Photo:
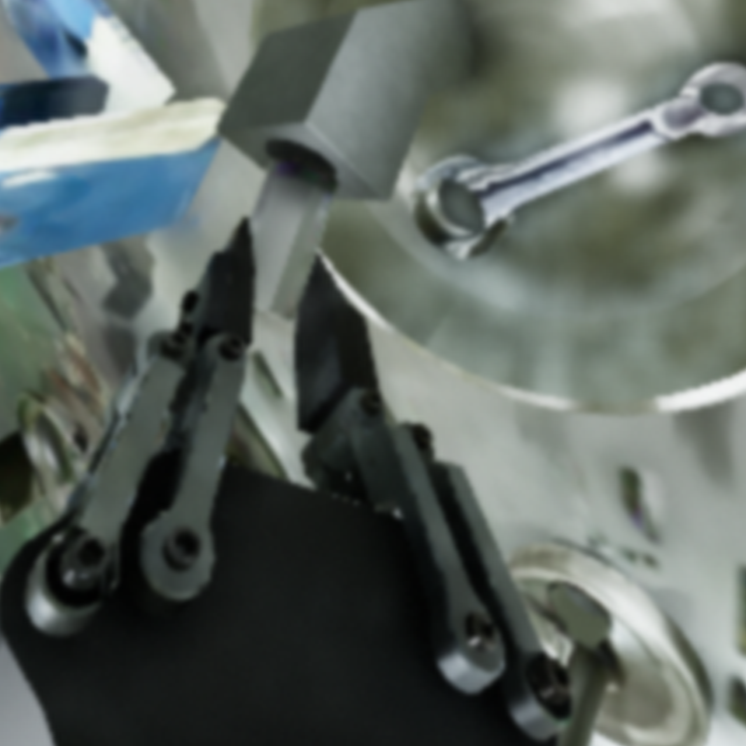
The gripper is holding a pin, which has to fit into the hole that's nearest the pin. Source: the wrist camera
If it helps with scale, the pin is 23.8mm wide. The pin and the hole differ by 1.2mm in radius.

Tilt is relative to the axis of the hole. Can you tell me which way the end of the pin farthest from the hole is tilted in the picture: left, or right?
Right

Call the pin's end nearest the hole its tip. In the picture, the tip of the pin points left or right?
left

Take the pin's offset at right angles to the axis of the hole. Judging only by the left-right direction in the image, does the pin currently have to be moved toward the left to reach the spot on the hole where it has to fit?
Yes

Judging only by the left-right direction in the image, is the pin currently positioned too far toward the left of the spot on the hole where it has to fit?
No

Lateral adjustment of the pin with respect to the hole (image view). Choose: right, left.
Left
